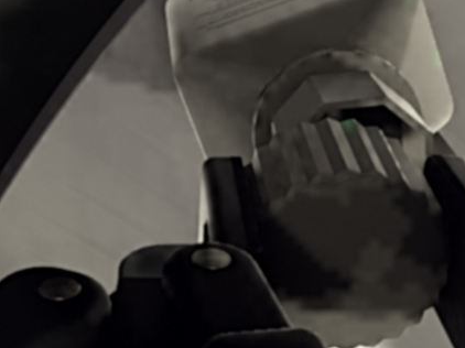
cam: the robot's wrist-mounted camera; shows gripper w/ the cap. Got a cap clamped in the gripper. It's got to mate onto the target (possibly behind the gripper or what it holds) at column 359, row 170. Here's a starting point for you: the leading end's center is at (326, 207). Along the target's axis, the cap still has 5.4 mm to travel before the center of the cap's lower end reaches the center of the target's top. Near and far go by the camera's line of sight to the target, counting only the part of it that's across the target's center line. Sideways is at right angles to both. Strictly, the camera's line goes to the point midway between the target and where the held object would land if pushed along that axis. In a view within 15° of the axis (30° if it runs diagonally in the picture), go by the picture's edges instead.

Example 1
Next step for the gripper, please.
Swing the cap's tail end 2 deg right and 4 deg toward the camera, pivoting on its leading end. Shift the cap 7.6 mm right and 1.1 mm toward the camera. Then guide it straight on.

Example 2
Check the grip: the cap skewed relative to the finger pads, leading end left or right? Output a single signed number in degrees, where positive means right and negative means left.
-1
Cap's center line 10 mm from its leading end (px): (337, 237)
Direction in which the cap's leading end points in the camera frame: [0.00, -0.38, 0.92]
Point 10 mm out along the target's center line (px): (372, 193)
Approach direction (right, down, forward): [0.00, -0.31, 0.95]
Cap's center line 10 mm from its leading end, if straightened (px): (338, 233)
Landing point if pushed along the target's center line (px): (321, 194)
